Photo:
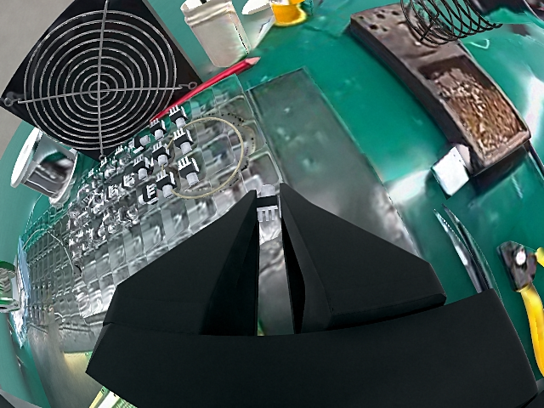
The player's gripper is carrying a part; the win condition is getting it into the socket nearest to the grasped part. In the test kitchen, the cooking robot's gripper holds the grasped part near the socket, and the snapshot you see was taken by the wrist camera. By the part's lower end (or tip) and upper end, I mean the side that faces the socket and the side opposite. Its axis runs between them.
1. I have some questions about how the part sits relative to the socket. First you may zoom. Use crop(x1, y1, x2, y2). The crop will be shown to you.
crop(220, 160, 320, 260)
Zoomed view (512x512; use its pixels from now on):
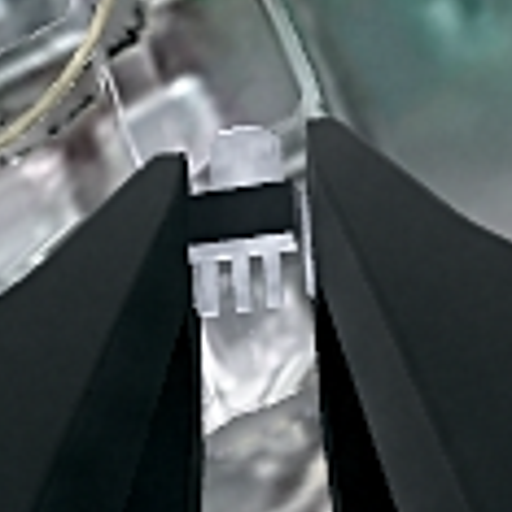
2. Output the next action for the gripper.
It's lined up and straight, so push it straight in.
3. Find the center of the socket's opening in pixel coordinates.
[281, 260]
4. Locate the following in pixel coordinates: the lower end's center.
[264, 245]
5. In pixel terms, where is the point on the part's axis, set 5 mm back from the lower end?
[250, 229]
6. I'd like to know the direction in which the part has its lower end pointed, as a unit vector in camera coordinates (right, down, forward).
[0.24, 0.29, 0.93]
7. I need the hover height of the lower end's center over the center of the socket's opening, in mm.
10.5 mm
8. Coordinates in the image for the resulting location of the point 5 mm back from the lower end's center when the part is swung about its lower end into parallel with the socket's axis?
[249, 230]
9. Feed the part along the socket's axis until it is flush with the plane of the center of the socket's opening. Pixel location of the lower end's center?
[291, 272]
